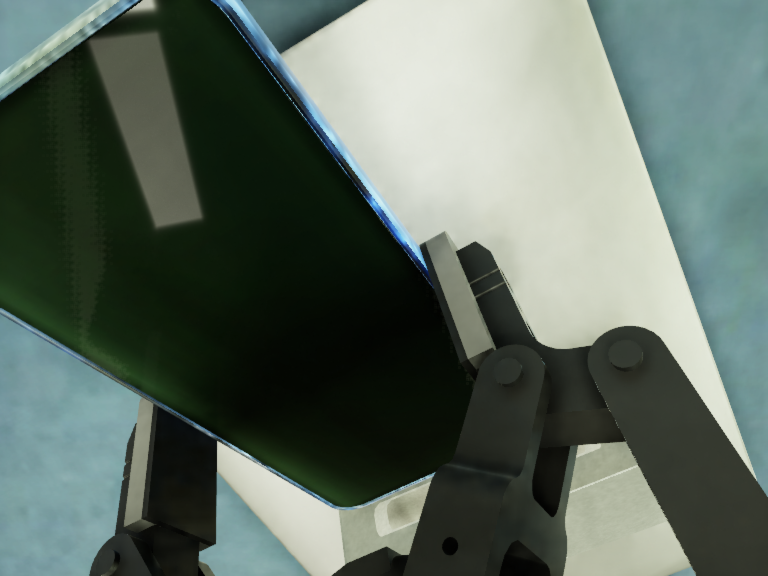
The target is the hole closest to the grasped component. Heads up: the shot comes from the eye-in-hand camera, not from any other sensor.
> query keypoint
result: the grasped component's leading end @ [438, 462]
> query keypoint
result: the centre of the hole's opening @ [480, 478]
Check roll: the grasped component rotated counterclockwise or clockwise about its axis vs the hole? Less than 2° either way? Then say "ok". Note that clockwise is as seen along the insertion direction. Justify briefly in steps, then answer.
Across its leading end, its midline runs from [355, 499] to [527, 422]
Matched to the hole, that would run from [355, 499] to [527, 422]
So it's rolled about 0°
Final answer: ok
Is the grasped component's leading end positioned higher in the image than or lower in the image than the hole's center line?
Lower
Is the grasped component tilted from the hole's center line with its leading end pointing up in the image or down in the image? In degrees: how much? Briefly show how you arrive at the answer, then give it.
Leading end at [438, 462]
50 mm back along its center line: [364, 398]
If it were straight, that would be at [369, 390]
The difference has a component of 6.8 px down in the image
At about 3.04 px/mm, that's 6.8 / 3.04 = 2.2 mm
Its rear end leans asin(2.2 / 50) = 3° that way, so its leading end points up in the image
Final answer: Up, 3°
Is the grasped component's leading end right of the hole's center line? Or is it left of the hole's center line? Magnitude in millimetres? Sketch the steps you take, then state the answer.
Leading end at [438, 462], hole at [480, 478]
Gap along the axis ≈ 25.4 mm
Pushed straight in, it lands at [464, 491]
Its miss has a component of 17.4 px left
Scale that way ≈ 2.62 px/mm
Offset = 17.4 / 2.62 = 6.6 mm
Final answer: Left, 6.6 mm
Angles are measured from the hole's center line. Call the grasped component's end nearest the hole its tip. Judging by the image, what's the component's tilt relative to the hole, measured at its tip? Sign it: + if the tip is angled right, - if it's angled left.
2°
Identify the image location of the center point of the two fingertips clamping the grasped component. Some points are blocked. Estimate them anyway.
[305, 329]
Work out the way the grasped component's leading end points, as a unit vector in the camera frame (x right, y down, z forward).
[0.48, 0.56, 0.68]
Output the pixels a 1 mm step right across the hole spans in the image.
2.6
